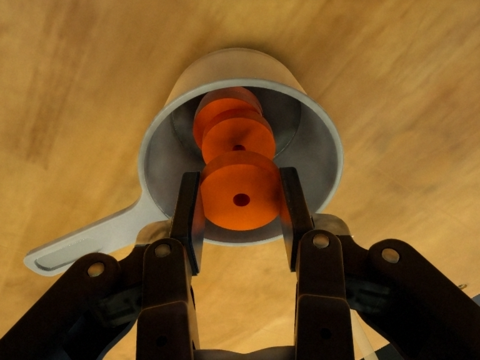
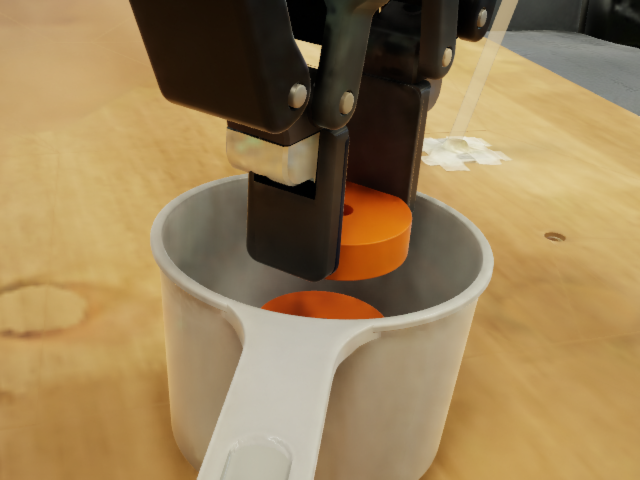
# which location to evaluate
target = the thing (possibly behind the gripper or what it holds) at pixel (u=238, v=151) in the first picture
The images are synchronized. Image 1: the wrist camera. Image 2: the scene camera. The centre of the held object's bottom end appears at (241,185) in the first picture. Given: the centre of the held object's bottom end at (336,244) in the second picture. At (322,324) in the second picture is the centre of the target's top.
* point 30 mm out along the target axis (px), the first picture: (241,189)
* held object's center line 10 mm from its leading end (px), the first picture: (241,200)
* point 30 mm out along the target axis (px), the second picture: (331,222)
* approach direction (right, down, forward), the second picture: [-0.08, 0.89, 0.44]
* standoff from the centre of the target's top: 24.6 mm
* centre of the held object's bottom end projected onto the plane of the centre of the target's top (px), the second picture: (328,327)
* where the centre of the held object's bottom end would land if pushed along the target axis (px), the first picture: (238,154)
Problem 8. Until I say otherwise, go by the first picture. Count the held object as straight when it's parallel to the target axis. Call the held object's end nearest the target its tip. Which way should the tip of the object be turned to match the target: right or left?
Left
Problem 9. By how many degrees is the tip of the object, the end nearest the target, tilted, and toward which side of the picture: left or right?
1.8° to the right
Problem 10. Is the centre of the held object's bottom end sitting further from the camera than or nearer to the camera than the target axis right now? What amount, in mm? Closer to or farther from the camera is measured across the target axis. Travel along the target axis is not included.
1.9 mm further
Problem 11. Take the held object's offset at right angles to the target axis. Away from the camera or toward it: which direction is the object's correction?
Toward the camera.
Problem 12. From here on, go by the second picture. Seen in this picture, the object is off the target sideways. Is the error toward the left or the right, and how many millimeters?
Toward the right, 1.6 mm
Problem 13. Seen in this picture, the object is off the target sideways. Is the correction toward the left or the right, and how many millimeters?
Toward the left, 1.6 mm
